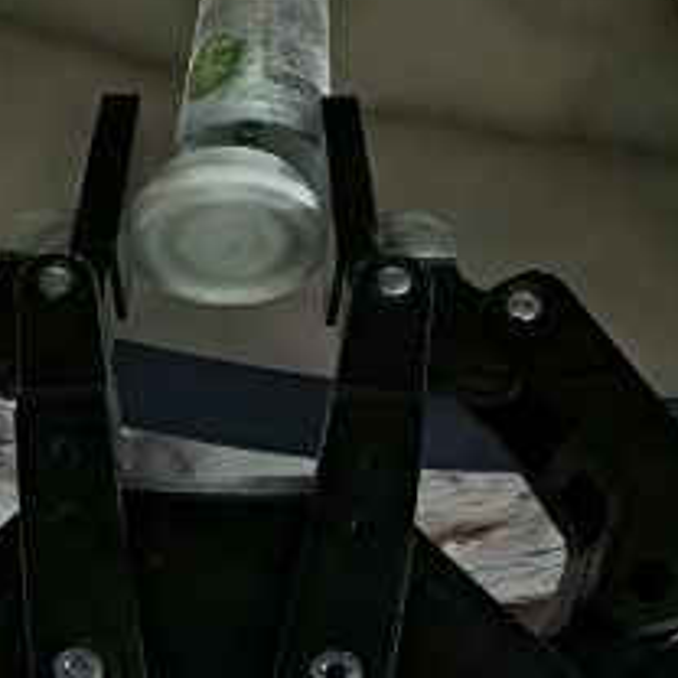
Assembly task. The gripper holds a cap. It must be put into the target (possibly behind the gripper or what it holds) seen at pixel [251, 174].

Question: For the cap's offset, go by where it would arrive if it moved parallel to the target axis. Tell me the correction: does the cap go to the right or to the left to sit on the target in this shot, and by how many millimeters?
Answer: To the right, 4 millimeters
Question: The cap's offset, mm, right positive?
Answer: -4 mm
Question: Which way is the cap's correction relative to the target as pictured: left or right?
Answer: Right
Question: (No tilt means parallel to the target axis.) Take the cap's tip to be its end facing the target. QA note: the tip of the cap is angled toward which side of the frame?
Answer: Left
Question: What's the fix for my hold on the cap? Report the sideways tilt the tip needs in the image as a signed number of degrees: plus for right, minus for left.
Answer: 4°
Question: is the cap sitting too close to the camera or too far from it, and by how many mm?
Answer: too close to the camera, 4 mm
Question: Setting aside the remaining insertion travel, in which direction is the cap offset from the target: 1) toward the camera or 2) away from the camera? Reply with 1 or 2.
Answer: 1
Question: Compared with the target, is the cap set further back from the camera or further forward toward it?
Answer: Further forward
